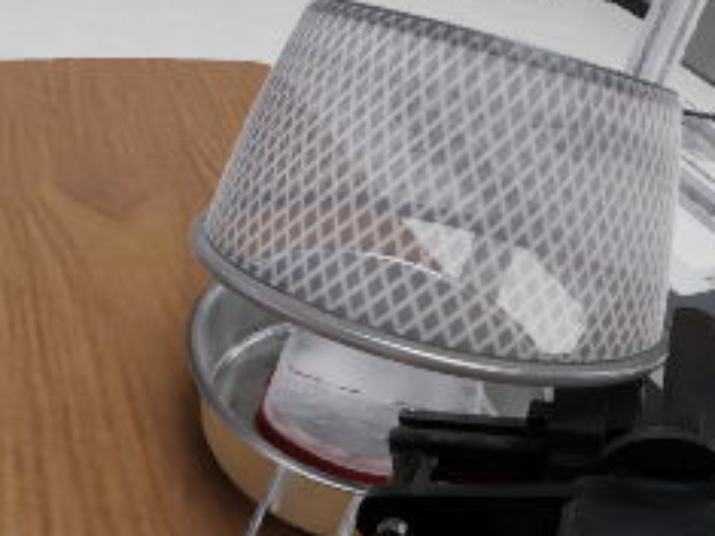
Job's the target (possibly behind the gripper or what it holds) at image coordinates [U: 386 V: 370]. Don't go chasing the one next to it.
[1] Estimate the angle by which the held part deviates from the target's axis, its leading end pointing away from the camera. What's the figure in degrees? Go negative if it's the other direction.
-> -15
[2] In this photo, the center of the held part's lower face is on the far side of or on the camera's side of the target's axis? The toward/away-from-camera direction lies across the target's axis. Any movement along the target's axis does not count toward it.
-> Camera's side
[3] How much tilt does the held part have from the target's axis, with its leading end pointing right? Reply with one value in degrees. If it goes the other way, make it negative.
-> 4
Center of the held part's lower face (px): (434, 280)
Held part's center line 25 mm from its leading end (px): (462, 174)
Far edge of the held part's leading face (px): (453, 229)
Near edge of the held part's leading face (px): (401, 370)
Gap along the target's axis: 32 mm
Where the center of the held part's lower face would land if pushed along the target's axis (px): (399, 385)
